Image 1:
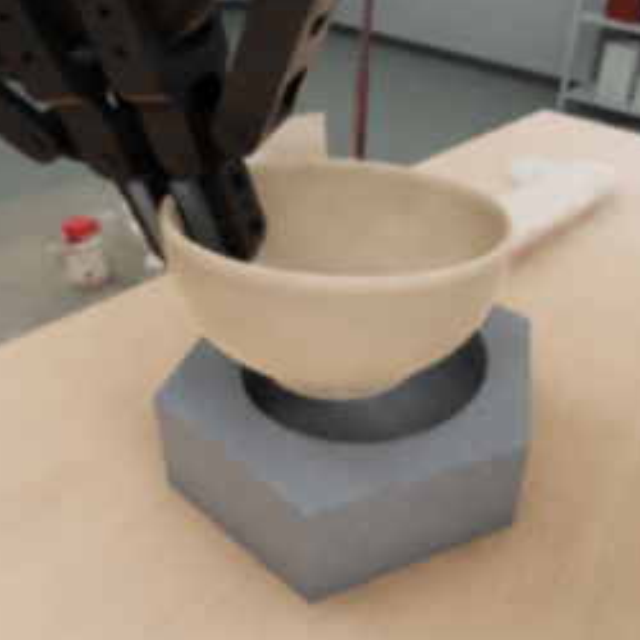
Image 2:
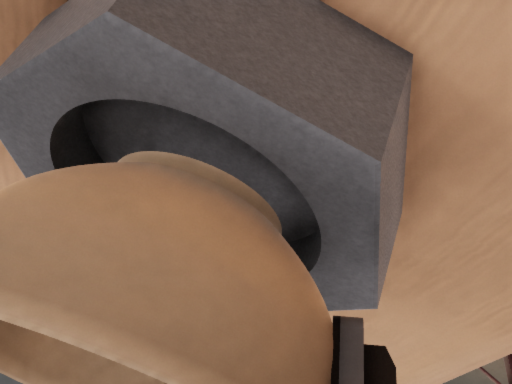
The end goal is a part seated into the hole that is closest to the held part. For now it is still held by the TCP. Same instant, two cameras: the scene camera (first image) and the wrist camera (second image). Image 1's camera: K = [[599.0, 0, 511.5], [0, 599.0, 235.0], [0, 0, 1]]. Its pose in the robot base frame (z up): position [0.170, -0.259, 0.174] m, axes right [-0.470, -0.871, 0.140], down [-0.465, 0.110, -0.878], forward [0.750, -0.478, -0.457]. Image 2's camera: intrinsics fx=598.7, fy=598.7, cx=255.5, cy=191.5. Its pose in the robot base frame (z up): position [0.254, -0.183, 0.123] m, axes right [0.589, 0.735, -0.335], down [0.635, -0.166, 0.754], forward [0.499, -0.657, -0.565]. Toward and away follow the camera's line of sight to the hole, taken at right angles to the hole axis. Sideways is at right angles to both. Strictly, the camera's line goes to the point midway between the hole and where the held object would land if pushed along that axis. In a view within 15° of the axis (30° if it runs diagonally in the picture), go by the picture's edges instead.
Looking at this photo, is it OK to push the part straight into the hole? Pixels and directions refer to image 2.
Not yet. Tilt the part's tail end 3 degrees left and 5 degrees toward the camera, pivoting on its leading end. Move the part 3 mm left and 9 mm away from the camera. Then guide it straight in.
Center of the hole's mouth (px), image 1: (369, 351)
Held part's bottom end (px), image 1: (343, 354)
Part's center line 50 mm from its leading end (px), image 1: (350, 213)
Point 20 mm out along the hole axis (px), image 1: (371, 303)
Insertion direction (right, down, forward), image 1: [-0.14, 0.88, 0.46]
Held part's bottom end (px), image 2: (196, 206)
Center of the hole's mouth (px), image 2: (181, 208)
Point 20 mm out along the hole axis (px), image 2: (151, 266)
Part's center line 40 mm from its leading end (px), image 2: (134, 345)
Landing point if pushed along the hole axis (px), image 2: (200, 199)
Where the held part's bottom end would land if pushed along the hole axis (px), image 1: (343, 360)

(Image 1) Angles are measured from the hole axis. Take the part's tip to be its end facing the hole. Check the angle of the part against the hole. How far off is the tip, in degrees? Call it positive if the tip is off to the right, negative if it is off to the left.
-2°

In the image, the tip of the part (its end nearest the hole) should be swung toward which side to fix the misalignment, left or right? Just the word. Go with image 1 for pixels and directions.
right
